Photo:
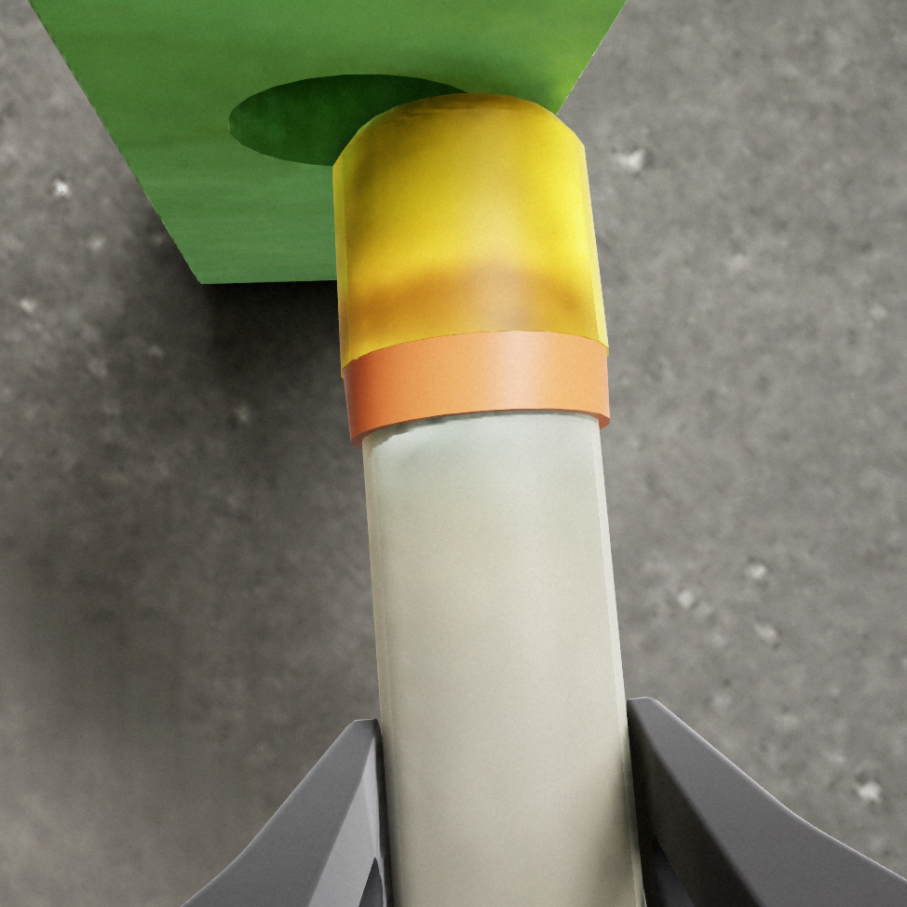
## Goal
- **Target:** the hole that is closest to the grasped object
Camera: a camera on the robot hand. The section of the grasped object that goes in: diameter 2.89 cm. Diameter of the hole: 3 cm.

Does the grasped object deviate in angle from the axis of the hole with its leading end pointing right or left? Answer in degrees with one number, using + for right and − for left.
-1.2
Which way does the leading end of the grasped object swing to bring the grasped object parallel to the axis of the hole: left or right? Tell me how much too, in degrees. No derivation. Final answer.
1.2 degrees right
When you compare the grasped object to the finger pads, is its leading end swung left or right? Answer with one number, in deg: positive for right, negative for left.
0.3
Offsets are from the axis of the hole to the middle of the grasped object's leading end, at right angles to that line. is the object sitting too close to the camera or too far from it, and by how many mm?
too close to the camera, 4.3 mm
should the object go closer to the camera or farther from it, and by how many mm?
farther from the camera, 4.3 mm
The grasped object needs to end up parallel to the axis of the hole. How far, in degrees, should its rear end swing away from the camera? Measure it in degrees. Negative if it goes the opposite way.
6.5
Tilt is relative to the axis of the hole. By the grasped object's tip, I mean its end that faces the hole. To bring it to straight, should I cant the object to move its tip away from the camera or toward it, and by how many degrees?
Tip toward the camera, 6.5°
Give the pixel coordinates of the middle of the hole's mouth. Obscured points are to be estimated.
x=359, y=126
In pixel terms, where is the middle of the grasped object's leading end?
x=456, y=144
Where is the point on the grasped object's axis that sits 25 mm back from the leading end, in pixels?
x=474, y=362
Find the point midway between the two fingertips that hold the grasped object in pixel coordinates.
x=505, y=753
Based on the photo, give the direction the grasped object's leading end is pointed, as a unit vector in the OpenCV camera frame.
[-0.08, -0.99, 0.12]
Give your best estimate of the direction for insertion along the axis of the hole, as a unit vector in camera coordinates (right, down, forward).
[-0.05, -1.00, 0.01]
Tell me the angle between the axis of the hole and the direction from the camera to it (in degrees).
70.6
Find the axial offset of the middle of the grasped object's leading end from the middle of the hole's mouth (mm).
4.1
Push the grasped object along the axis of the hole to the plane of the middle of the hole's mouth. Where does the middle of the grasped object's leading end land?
x=454, y=108
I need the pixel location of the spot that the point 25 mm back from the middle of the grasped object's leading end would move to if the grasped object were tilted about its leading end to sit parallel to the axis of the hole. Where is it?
x=468, y=366
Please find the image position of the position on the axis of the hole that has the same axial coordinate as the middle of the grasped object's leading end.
x=361, y=161
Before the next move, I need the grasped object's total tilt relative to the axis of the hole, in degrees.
6.6
